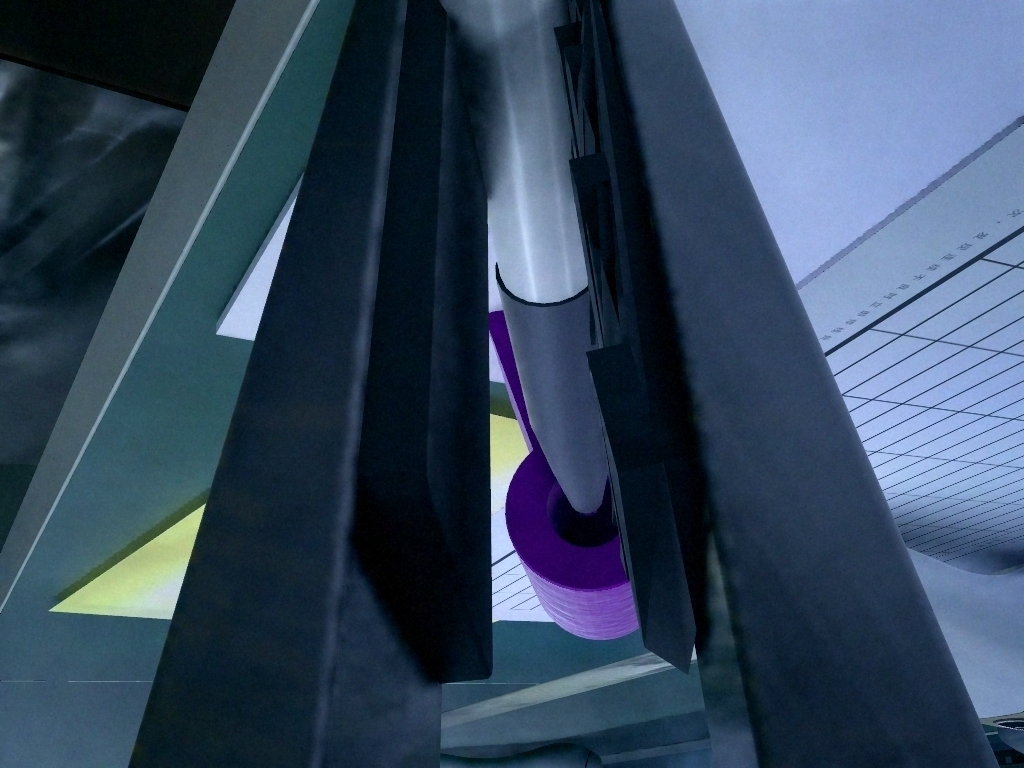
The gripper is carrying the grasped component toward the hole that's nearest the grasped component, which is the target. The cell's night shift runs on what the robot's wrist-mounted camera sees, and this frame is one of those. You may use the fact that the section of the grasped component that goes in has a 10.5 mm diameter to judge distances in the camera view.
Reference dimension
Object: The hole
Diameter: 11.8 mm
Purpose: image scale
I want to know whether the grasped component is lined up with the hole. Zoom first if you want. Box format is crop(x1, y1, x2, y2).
crop(460, 330, 710, 580)
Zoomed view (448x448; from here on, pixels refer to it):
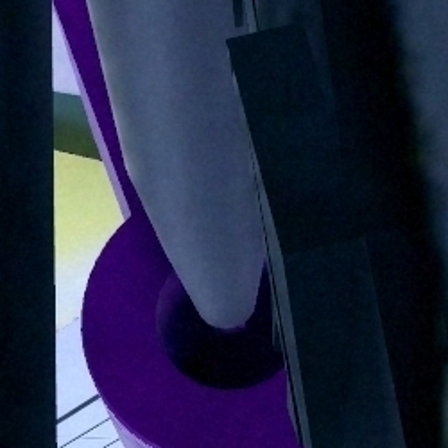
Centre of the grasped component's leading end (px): (226, 304)
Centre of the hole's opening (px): (229, 316)
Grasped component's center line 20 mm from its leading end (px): (204, 165)
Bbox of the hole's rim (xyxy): [155, 245, 304, 389]
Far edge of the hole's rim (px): (217, 246)
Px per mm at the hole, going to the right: 12.6
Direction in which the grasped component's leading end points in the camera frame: [0.14, 0.57, 0.81]
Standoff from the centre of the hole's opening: 2.7 mm
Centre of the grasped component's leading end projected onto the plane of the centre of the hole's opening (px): (228, 313)
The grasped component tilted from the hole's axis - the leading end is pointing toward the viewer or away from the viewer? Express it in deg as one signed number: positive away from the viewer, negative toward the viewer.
-11
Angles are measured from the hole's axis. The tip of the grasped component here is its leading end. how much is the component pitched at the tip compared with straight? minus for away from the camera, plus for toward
+11°
